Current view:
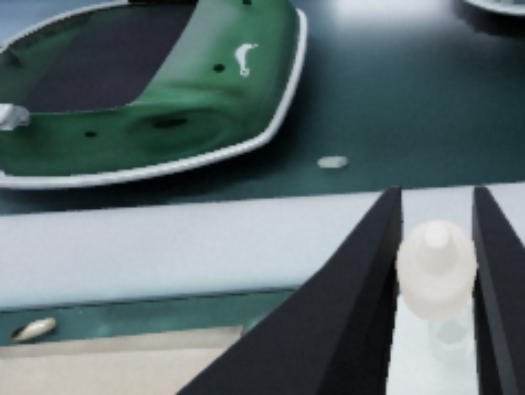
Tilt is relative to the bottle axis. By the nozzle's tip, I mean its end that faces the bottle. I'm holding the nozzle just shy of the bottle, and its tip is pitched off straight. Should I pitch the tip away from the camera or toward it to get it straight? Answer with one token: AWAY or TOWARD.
TOWARD
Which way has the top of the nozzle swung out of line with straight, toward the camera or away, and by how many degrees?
Toward the camera, 7°
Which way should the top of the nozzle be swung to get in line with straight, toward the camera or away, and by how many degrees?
Away from the camera, 7°
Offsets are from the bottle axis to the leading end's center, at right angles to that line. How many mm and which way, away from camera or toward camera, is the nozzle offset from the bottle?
3.6 mm away from the camera.
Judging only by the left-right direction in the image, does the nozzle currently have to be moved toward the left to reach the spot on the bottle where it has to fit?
No
